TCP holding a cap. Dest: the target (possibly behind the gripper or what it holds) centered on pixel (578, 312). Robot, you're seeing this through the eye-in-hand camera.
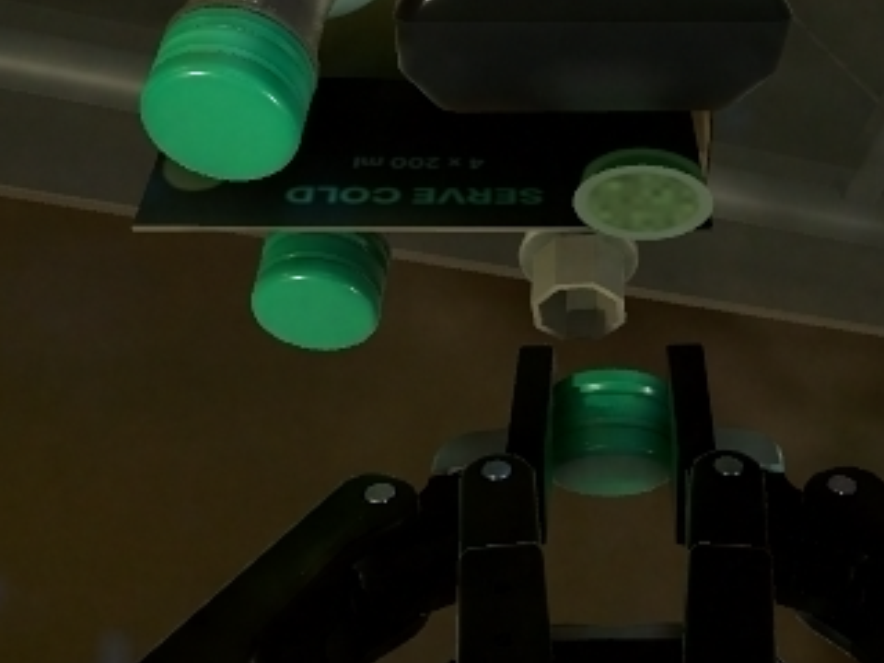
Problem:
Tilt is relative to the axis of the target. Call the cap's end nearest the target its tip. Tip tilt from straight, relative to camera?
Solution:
8° toward the camera.
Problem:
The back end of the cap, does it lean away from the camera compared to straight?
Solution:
Yes
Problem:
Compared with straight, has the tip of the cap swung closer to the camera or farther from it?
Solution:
closer
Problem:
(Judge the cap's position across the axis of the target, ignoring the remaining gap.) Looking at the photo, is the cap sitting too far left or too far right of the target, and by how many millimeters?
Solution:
Too far right, 6.3 mm
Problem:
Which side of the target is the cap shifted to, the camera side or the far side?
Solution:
The far side, 3.6 mm.
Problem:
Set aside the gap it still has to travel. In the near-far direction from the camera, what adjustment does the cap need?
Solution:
Move it nearer the camera.
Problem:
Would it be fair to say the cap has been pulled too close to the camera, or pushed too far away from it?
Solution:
pushed
